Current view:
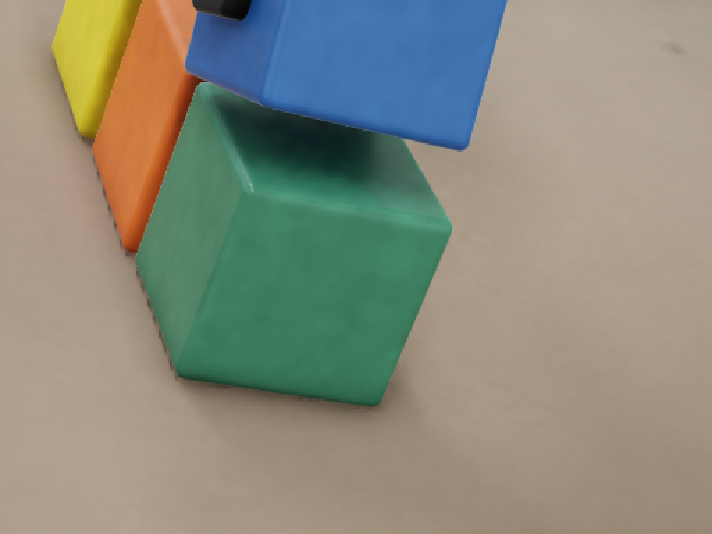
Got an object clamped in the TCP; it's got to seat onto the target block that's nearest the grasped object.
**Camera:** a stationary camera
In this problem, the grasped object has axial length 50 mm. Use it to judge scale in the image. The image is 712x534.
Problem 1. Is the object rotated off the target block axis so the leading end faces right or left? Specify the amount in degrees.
right, 7°
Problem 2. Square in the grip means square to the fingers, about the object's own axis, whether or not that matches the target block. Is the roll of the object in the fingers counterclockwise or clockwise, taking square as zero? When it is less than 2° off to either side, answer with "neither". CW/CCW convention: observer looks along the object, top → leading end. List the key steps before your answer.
Across its leading end, its midline runs from (218, 88) to (421, 134)
Square in the fingers, that would run from (219, 89) to (420, 134)
So it's rolled about 1° clockwise
Answer: neither
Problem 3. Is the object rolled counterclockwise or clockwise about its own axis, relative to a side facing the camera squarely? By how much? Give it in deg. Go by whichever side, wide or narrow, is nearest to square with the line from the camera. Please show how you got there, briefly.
Across its leading end, its midline runs from (218, 88) to (421, 134)
Square to the camera, that would run from (211, 83) to (431, 140)
So it's rolled about 24° counterclockwise
Answer: counterclockwise, 24°
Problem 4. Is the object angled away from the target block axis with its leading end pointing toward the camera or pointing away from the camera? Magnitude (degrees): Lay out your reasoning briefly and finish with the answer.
If it were straight, the object would be seen about 67° from end-on
It's seen about 86° from end-on
Its top leans 86 - 67 = 19° away from the camera, so its leading end points toward the camera
Answer: toward, 19°
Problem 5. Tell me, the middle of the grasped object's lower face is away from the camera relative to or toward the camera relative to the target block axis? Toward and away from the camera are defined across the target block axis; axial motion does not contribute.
toward
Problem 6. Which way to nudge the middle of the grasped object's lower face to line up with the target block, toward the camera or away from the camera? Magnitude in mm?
away, 4.8 mm
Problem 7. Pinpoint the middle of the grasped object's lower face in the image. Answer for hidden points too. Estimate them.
(321, 112)
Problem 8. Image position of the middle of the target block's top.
(325, 150)
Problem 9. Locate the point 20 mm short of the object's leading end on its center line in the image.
(345, 22)
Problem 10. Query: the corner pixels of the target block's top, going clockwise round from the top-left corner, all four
(197, 77), (394, 117), (458, 225), (248, 187)
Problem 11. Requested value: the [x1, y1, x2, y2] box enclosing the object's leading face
[180, 71, 469, 154]
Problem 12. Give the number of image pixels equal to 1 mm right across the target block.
4.5
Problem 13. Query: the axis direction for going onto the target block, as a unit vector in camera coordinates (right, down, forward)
[-0.34, 0.84, 0.43]
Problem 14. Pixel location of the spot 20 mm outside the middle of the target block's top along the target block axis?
(355, 71)
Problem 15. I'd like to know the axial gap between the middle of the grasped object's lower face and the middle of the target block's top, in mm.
10.2 mm
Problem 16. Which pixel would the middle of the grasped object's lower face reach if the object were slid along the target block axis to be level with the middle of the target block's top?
(306, 152)
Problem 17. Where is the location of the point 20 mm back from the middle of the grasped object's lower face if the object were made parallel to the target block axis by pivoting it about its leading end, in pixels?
(352, 31)
